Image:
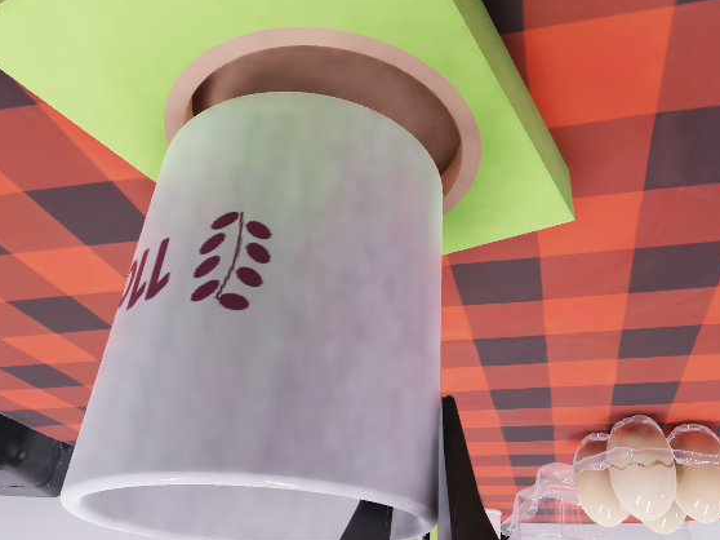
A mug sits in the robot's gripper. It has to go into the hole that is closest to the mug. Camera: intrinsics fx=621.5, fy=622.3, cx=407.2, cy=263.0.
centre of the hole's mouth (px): [324, 157]
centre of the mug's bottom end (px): [307, 187]
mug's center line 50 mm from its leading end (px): [287, 335]
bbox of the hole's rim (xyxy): [183, 45, 462, 234]
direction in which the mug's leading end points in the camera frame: [0.02, -0.85, 0.53]
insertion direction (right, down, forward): [0.04, -0.85, 0.53]
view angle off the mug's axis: 52 deg
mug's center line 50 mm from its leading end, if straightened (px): [283, 335]
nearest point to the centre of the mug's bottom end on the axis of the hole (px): [321, 181]
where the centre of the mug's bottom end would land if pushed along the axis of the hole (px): [311, 163]

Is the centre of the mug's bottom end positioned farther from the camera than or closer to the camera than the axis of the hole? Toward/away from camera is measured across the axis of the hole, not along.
farther
